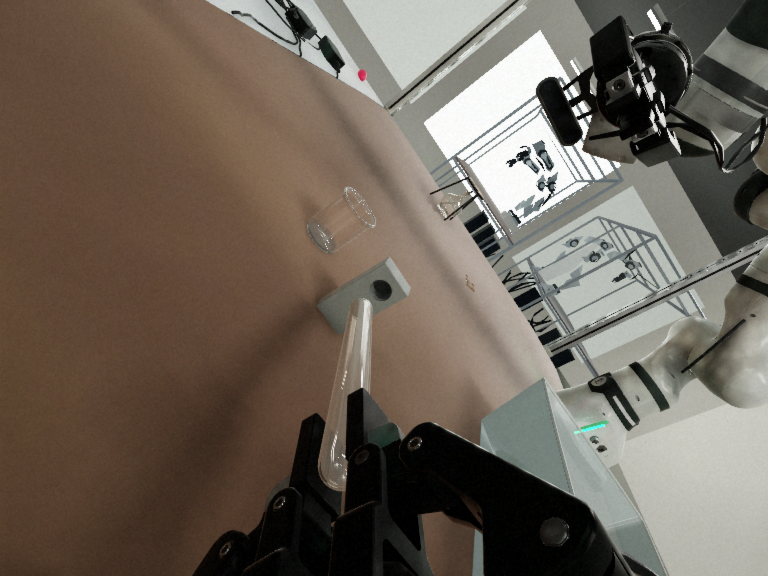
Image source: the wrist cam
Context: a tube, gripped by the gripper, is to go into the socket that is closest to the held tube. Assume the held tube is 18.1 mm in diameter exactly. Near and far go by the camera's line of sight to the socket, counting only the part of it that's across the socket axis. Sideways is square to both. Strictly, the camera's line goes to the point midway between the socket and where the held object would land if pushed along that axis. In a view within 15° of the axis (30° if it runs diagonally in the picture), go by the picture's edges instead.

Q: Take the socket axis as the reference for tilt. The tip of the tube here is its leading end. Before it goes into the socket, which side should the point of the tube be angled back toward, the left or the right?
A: It should be angled back toward the right.
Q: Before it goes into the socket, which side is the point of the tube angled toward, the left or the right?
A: It's angled toward the left.
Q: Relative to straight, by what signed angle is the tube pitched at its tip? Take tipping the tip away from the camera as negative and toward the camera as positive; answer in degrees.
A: -10°
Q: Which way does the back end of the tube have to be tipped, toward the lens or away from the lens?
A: Away from the lens
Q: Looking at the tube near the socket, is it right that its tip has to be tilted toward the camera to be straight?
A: Yes
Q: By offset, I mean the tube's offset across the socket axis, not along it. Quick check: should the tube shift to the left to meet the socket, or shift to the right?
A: It should shift to the right.
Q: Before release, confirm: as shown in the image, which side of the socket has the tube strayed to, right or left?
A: Left
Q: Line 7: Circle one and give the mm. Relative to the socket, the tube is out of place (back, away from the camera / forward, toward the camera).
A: Back, away from the camera, 7.1 mm
